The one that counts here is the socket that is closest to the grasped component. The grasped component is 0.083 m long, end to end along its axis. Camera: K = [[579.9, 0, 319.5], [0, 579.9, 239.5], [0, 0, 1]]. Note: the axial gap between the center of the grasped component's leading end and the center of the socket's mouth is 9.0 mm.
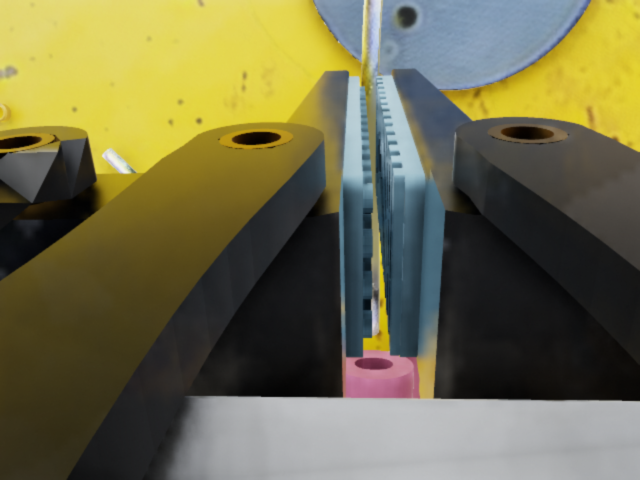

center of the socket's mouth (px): x=373, y=363
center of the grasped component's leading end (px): x=371, y=332
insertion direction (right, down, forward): [-0.01, 0.99, 0.16]
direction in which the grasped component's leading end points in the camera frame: [0.02, 0.91, 0.42]
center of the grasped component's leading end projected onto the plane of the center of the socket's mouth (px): x=370, y=369
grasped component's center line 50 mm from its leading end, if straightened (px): x=377, y=111
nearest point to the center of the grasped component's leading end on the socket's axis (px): x=374, y=327

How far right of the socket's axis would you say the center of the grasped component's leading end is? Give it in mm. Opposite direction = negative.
-0.7

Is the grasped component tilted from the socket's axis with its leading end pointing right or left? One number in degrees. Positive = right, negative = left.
0

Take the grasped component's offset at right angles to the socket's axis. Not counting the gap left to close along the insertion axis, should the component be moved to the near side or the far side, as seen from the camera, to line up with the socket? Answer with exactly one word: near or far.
far

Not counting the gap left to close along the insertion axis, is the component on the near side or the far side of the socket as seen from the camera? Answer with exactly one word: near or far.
near

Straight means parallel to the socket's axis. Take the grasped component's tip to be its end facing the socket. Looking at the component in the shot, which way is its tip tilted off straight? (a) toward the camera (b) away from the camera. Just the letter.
b

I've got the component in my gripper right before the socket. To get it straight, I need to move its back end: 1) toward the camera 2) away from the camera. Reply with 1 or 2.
2
